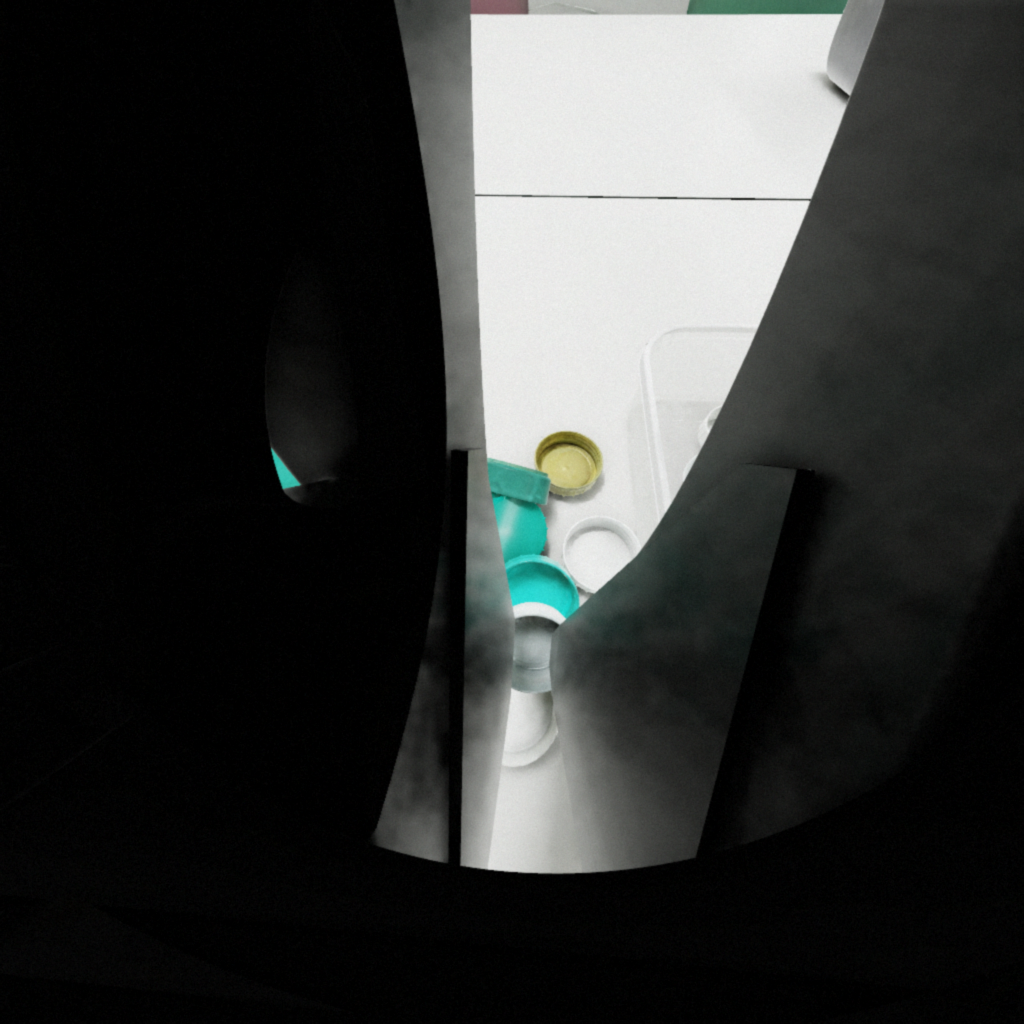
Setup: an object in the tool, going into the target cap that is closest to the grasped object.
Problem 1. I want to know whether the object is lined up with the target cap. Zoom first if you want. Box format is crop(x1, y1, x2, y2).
crop(450, 520, 650, 720)
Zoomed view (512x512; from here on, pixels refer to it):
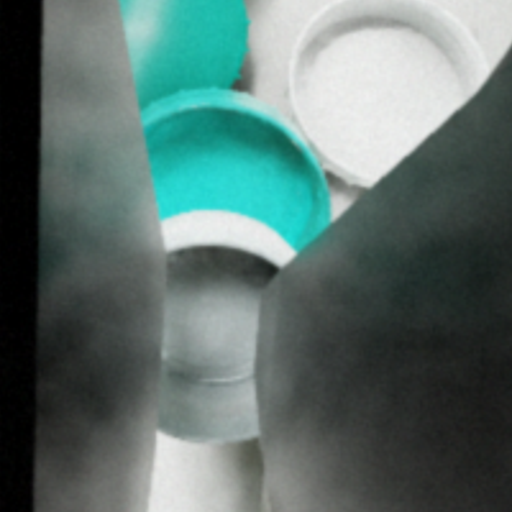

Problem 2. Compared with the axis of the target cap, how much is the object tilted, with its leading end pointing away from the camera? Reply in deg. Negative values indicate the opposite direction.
0

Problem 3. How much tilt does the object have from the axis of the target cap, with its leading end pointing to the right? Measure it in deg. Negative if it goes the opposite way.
0

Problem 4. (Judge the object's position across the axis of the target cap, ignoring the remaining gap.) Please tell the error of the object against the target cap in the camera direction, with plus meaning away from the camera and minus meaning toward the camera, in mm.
-5.0 mm

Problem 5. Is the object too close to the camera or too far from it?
Too close
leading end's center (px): (211, 296)
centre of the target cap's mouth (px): (210, 218)
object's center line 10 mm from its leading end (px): (210, 345)
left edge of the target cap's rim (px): (94, 216)
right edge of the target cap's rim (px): (328, 221)
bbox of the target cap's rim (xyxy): [97, 109, 325, 322]
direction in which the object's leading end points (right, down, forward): [0.07, -0.21, 0.98]

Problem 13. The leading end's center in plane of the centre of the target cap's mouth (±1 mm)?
no
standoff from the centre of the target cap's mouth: 29.5 mm
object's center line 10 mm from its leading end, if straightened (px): (211, 345)
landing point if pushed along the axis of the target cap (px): (211, 191)
